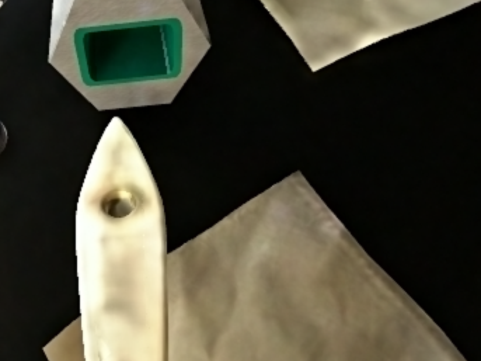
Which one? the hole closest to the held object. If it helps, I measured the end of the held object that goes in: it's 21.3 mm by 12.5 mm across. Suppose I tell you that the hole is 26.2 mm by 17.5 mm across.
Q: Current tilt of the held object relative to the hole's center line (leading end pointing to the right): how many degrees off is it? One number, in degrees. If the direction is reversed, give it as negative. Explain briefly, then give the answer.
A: Leading end at (117, 130)
50 mm back along its center line: (126, 295)
If it were straight, that would be at (127, 294)
The difference has a component of 1.2 px to the left
At about 4.53 px/mm, that's 1.2 / 4.53 = 0.3 mm
Its back end leans asin(0.3 / 50) = 0° that way
Answer: 0
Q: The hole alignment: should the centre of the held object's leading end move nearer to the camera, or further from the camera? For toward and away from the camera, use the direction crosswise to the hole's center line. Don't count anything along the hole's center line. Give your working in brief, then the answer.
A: Leading end at (117, 130), hole at (129, 54)
Gap along the axis ≈ 21.6 mm
Pushed straight in, it lands at (114, 80)
Its miss has a component of 25.3 px further from the camera
Scale that way ≈ 2.68 px/mm
Offset = 25.3 / 2.68 = 9.4 mm
Answer: nearer
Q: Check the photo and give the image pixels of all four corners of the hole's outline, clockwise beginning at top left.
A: (81, 33), (173, 23), (173, 73), (90, 82)
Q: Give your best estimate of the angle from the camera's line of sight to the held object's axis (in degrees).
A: 47°
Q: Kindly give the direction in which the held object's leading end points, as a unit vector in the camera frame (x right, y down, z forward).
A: [-0.05, -0.82, 0.57]
